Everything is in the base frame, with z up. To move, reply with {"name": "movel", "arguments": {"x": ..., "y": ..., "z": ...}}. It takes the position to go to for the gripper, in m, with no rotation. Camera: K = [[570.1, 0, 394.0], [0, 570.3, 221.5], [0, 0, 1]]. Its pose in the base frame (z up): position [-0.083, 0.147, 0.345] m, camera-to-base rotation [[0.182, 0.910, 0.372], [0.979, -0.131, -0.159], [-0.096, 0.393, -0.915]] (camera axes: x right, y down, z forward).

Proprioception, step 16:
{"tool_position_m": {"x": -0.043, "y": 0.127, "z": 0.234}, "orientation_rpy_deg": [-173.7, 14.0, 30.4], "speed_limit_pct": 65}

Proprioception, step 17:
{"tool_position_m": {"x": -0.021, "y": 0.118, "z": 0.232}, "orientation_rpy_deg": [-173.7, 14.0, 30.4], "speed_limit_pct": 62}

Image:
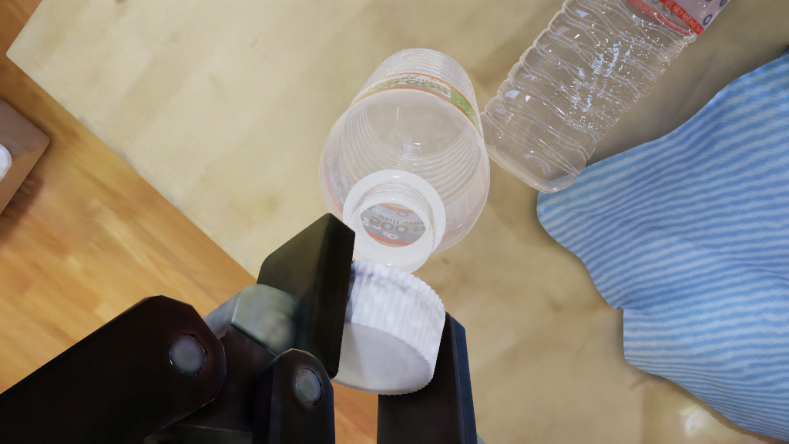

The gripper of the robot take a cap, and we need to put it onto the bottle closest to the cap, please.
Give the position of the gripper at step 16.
{"x": -0.043, "y": 0.127, "z": 0.234}

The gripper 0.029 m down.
{"name": "movel", "arguments": {"x": -0.021, "y": 0.118, "z": 0.203}}

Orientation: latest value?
[-173.7, 14.0, 30.4]
